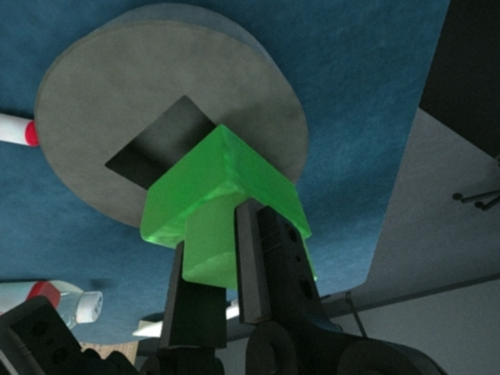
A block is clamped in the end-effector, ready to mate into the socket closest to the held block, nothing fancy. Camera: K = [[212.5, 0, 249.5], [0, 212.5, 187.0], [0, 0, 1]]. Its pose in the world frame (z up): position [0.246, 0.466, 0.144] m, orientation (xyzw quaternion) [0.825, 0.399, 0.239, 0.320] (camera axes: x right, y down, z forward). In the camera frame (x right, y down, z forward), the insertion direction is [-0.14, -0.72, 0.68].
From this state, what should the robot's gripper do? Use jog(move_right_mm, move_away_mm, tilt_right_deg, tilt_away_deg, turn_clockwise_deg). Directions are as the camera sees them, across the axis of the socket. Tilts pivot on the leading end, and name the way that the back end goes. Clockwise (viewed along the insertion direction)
jog(-20.2, -6.3, 0, -3, 6)

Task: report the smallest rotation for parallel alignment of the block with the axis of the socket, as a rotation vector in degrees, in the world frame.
[-2, -3, 0]

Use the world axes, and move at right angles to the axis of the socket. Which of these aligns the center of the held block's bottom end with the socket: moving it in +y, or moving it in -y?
-y

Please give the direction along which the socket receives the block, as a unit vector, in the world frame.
[0.00, 0.00, -1.00]

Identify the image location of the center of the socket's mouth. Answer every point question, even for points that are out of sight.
[191, 171]

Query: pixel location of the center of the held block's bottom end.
[225, 185]

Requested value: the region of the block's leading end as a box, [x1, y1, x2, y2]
[148, 121, 294, 223]

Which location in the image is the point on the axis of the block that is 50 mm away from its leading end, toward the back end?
[232, 268]

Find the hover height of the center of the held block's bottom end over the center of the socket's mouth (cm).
0.6 cm

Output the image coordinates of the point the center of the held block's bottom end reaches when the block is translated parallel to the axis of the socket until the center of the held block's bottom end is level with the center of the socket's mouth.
[225, 179]
